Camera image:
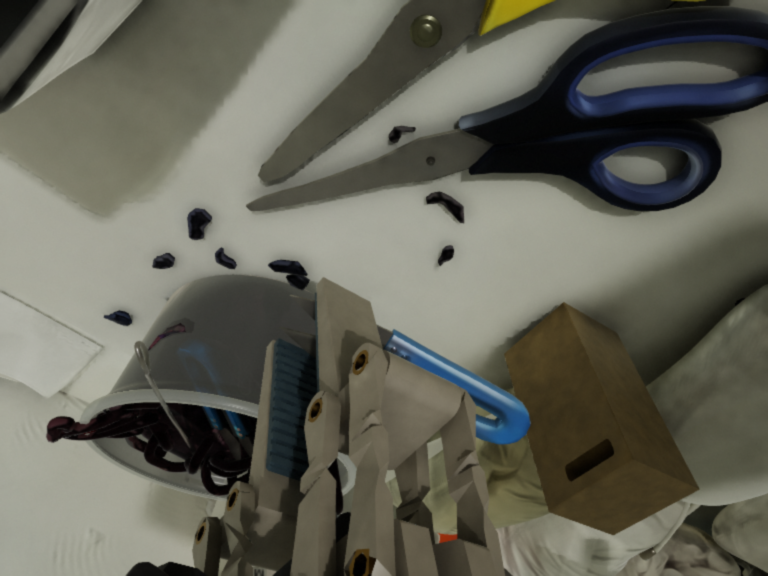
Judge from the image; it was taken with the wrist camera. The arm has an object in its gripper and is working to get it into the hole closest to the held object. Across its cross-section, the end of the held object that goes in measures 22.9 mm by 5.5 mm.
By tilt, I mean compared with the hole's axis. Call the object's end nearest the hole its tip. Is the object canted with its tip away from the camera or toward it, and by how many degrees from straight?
Tip toward the camera, 10°

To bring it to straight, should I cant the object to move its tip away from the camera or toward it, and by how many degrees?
Tip away from the camera, 10°

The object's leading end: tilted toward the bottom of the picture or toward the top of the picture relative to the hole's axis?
down

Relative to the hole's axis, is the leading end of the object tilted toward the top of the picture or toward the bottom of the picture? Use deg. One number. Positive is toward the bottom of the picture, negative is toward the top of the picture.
4

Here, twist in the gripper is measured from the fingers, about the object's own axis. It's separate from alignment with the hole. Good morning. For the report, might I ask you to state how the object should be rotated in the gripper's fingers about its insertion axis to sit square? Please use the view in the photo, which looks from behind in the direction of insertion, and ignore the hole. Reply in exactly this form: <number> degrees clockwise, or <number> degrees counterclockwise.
4 degrees clockwise

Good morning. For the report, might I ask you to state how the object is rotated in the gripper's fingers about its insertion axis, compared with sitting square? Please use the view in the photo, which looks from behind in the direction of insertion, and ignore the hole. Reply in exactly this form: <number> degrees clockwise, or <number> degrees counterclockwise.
4 degrees counterclockwise

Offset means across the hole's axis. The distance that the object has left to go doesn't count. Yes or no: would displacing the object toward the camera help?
Yes

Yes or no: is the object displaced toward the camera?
No

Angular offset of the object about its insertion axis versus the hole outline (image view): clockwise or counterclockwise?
counterclockwise

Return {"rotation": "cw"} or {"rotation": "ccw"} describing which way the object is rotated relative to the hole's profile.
{"rotation": "ccw"}

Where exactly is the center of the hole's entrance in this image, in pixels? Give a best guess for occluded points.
(588, 460)

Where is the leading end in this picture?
(524, 432)

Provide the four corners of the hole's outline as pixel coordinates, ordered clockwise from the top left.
(563, 466), (608, 437), (615, 453), (569, 482)

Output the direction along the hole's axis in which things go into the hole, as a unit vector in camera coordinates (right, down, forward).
[0.83, 0.42, 0.38]

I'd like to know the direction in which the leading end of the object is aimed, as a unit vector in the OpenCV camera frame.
[0.85, 0.47, 0.21]

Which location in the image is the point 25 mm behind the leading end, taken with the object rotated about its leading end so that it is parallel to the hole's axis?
(477, 411)

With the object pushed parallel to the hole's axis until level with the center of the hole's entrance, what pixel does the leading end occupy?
(583, 457)
